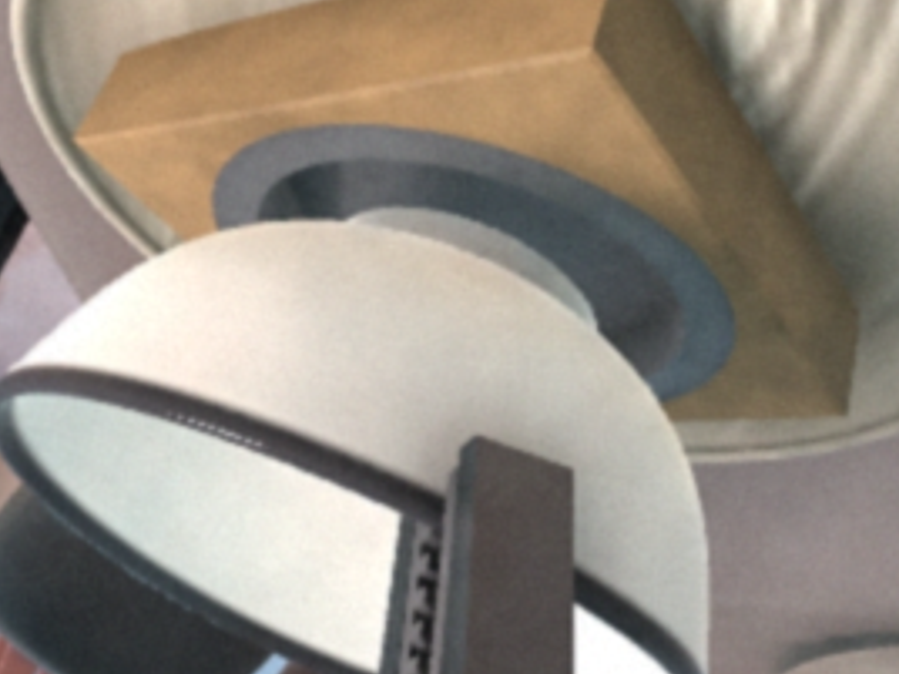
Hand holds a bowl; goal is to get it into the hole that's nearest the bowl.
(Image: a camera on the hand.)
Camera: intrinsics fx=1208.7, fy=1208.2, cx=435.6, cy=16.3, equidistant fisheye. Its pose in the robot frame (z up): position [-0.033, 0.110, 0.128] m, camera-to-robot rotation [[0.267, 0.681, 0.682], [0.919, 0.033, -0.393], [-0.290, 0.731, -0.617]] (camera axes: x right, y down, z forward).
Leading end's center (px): x=463, y=294
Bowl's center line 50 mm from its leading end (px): x=345, y=552
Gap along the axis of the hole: 5.9 mm
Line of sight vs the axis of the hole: 64 degrees
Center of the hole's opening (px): x=465, y=291

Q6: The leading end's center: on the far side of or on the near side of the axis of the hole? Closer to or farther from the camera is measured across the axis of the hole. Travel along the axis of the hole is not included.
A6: Near side

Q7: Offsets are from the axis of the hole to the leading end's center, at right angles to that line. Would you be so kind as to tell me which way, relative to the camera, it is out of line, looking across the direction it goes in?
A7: Toward the camera
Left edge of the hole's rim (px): x=256, y=221
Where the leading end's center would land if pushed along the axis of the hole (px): x=472, y=265

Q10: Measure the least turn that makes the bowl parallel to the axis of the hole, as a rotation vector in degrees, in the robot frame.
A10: [-3, 5, 0]

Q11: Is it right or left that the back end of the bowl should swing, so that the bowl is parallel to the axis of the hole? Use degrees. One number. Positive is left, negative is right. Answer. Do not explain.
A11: -5

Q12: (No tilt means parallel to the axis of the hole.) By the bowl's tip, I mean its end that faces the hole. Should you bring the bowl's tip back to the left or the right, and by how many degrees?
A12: The left, 5°
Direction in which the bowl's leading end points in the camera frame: [0.37, -0.67, 0.65]
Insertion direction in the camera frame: [0.29, -0.73, 0.62]

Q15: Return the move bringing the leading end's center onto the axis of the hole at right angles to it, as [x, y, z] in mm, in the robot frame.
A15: [9.9, -4.1, 0.0]
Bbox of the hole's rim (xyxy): [256, 159, 684, 393]

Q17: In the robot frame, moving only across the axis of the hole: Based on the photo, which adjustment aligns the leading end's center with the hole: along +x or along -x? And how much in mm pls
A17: +x, 9.9 mm

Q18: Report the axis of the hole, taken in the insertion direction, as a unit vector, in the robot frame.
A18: [0.00, 0.00, -1.00]
